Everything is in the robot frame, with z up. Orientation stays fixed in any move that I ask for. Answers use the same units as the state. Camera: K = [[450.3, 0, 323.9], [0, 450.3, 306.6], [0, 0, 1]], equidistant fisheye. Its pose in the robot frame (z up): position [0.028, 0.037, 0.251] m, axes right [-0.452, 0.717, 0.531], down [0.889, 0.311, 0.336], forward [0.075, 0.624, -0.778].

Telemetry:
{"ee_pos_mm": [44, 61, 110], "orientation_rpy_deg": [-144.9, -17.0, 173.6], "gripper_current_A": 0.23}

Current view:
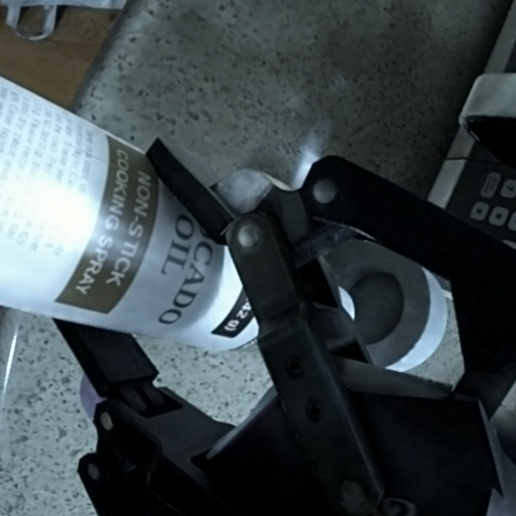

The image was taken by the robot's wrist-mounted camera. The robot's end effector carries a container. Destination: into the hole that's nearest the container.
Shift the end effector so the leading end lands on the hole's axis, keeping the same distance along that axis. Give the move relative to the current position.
[-13, 4, 9]
